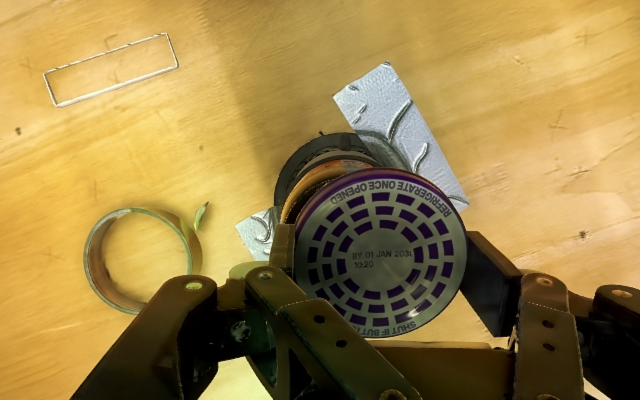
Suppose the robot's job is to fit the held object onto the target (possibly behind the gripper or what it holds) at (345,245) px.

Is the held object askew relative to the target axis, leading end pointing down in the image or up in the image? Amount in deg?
up, 10°
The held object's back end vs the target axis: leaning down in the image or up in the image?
down
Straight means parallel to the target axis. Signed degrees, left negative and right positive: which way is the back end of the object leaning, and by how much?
+5°
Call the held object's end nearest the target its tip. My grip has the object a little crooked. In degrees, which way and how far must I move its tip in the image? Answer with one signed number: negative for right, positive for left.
-5°
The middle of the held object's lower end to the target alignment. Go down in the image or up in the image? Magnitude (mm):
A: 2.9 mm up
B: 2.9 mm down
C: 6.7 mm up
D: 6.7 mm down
D
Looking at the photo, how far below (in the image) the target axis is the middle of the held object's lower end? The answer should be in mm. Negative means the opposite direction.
-6.7
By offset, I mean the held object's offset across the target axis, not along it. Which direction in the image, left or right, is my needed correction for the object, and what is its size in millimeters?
Left, 11.1 mm
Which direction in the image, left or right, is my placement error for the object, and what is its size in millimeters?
Right, 11.1 mm
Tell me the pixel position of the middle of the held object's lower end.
[376, 251]
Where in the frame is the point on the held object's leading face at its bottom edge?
[372, 327]
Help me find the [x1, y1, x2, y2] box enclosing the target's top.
[282, 183, 409, 306]
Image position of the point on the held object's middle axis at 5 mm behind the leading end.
[378, 257]
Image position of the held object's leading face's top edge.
[380, 166]
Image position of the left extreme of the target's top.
[281, 245]
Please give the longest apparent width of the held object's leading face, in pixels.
175 px
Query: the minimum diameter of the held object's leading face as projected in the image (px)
158 px
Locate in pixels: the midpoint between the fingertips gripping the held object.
[373, 242]
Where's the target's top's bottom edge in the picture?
[345, 307]
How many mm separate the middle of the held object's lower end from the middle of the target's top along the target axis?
Hard to tell when looking along the axis: roughly 19 to 41 mm. A look from the side would help.
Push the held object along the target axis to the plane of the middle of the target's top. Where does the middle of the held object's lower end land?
[369, 231]
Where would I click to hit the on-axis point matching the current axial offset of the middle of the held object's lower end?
[347, 268]
